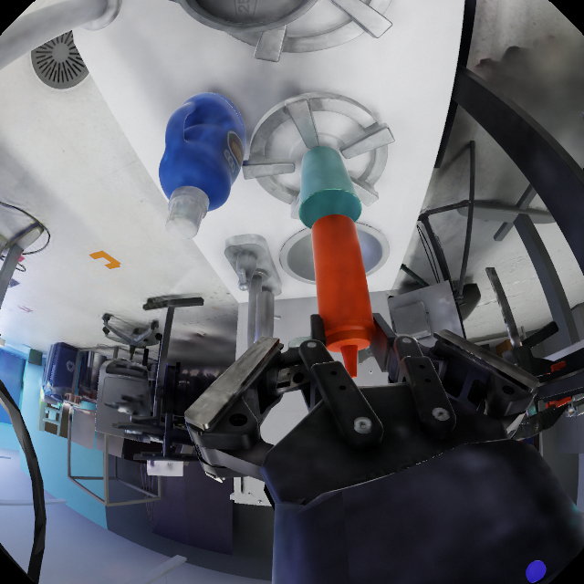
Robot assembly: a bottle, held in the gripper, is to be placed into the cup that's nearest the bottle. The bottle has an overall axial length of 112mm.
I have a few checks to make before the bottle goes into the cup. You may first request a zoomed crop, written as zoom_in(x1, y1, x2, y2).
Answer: zoom_in(180, 110, 490, 420)
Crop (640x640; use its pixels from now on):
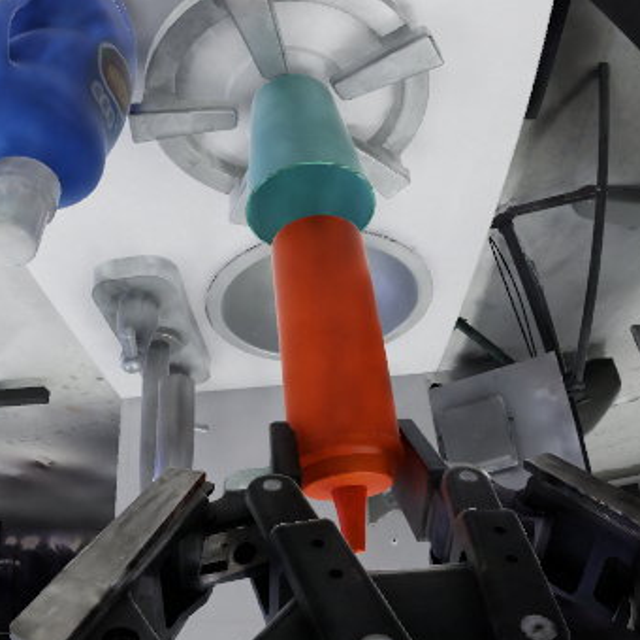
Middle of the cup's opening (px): (311, 210)
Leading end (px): (317, 246)
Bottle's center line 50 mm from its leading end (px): (333, 361)
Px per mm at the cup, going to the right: 2.7
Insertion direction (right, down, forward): [-0.02, -0.89, 0.46]
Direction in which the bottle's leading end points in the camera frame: [-0.02, -0.87, 0.49]
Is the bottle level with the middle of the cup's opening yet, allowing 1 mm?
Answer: No
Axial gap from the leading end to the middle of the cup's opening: 8.6 mm
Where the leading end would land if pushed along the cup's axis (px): (314, 229)
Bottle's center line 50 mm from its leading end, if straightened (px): (332, 364)
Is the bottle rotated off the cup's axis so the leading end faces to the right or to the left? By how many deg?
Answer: 0°
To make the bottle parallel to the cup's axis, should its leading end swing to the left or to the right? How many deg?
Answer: 0°
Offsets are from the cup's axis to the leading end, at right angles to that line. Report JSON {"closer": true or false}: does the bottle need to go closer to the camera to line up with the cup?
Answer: {"closer": true}
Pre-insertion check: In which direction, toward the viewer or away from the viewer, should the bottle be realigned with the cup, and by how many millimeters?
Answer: Toward the viewer, 10.5 mm
